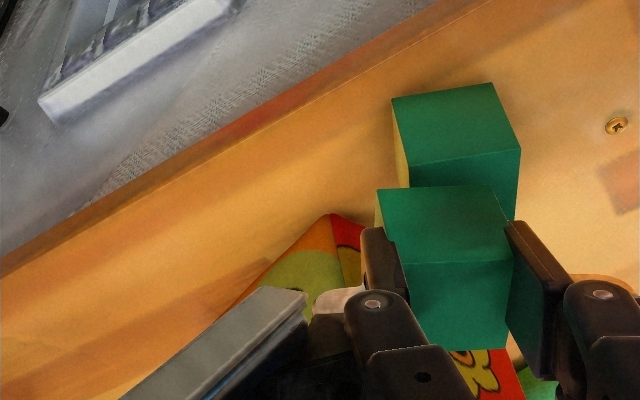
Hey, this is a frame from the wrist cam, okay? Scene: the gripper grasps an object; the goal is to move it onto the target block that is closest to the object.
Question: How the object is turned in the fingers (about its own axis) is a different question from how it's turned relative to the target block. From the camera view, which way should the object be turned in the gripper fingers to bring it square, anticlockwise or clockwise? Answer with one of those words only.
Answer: anticlockwise
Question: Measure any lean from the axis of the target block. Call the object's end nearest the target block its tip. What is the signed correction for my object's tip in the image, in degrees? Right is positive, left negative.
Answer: 2°
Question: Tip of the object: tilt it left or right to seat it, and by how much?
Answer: Right by 2°
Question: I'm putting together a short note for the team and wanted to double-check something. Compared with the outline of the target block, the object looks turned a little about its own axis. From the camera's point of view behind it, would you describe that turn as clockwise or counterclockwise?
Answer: Clockwise
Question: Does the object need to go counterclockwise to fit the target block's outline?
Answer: Yes
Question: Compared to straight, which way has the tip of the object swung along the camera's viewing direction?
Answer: Away from the camera
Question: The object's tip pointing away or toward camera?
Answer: away
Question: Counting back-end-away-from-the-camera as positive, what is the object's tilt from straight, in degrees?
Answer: -9 degrees
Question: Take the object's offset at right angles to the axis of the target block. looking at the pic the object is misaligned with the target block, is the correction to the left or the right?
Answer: to the right
